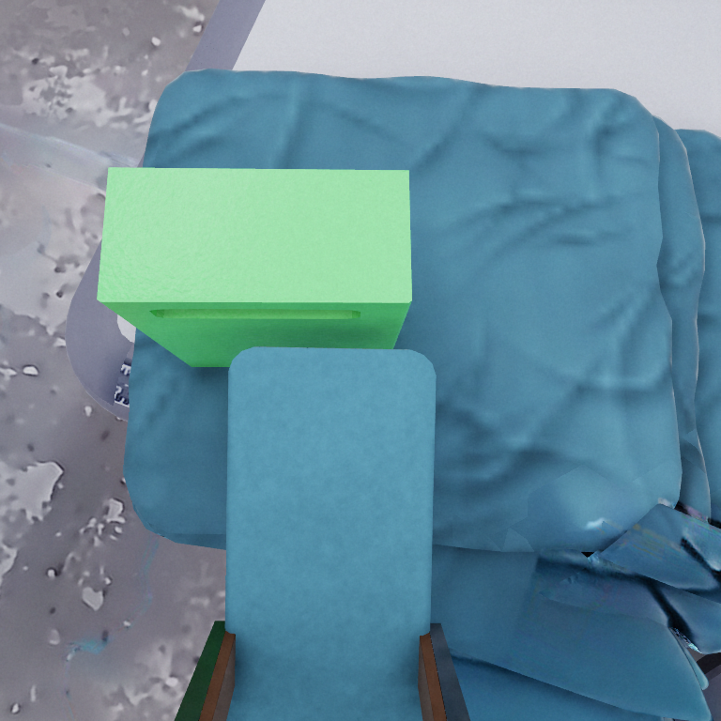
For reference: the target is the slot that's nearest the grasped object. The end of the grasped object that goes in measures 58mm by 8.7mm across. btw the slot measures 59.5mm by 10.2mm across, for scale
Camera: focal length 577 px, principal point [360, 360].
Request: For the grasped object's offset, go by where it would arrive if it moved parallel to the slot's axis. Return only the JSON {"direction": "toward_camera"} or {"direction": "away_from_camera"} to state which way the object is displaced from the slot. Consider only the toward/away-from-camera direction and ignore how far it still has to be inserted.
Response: {"direction": "toward_camera"}
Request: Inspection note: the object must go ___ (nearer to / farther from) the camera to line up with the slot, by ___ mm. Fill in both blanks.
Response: Farther from, 3.5 mm
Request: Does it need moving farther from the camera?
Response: Yes.
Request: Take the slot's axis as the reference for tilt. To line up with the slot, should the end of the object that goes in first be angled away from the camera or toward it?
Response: away
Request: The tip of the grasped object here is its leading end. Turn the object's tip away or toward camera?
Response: away
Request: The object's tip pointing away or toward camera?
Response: toward
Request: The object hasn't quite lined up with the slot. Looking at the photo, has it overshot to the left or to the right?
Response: It has overshot to the right.
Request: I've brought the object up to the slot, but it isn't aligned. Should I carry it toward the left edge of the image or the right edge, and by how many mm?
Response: The left edge, 21.8 mm
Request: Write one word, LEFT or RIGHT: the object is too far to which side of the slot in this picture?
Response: RIGHT
